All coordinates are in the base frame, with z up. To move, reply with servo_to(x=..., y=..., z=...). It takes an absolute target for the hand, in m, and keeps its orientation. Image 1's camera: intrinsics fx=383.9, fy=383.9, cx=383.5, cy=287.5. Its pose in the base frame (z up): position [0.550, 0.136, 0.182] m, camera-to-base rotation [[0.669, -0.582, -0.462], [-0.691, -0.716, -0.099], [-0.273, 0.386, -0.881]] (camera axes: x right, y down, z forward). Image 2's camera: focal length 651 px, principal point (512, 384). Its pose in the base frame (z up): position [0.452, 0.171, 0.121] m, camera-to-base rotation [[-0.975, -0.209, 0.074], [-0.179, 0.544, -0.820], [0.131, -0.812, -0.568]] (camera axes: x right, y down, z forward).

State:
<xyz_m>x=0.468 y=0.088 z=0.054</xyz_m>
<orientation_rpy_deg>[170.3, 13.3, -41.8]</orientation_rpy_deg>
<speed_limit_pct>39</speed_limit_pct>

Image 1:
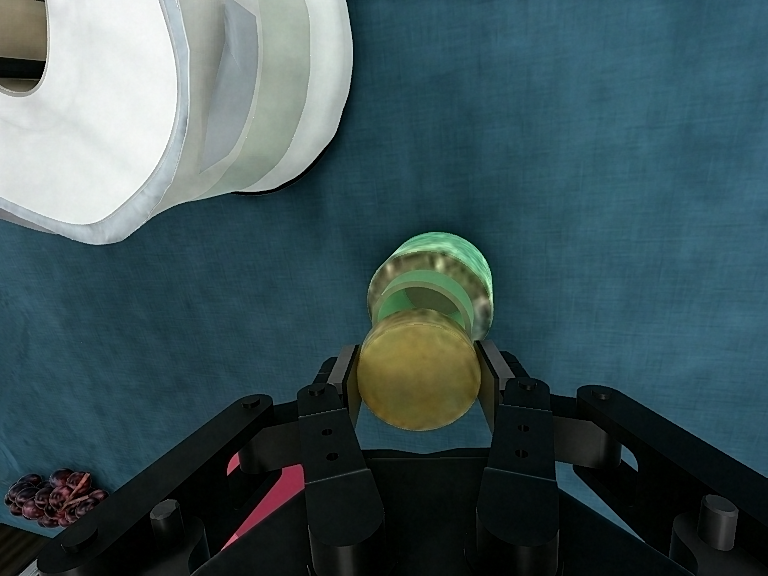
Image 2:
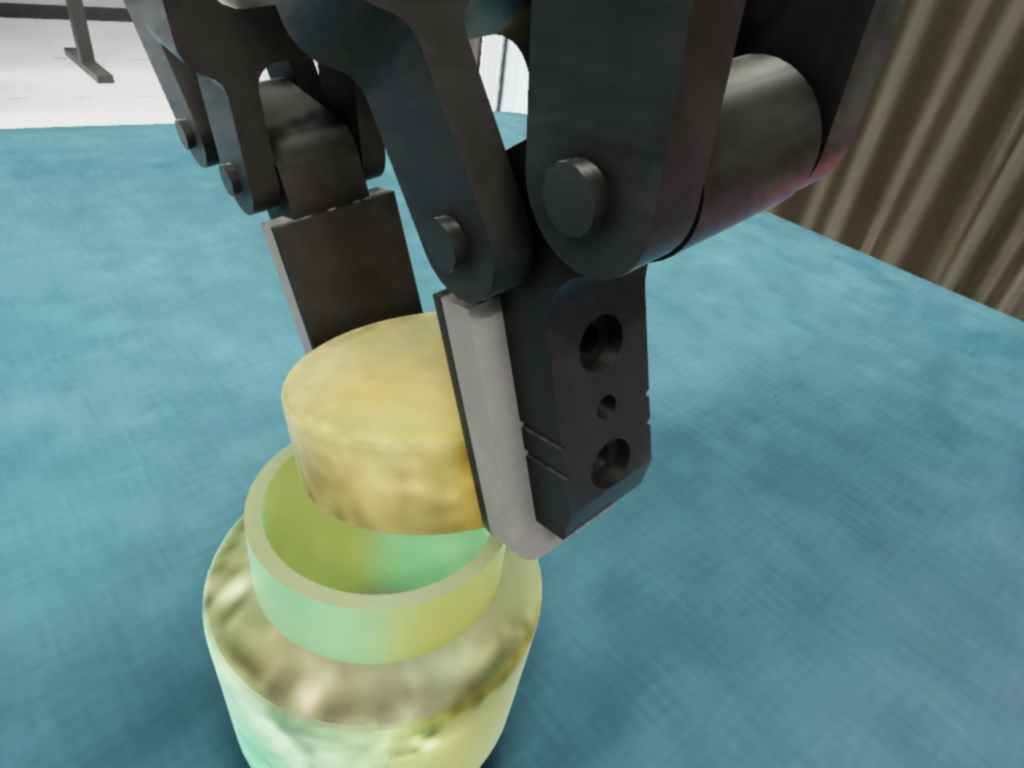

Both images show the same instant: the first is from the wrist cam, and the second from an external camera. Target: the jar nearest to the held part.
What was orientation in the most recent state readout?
[170.3, 13.3, -41.8]

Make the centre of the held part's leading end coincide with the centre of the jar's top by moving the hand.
servo_to(x=0.476, y=0.096, z=0.047)

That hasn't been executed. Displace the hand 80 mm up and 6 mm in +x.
servo_to(x=0.474, y=0.088, z=0.134)
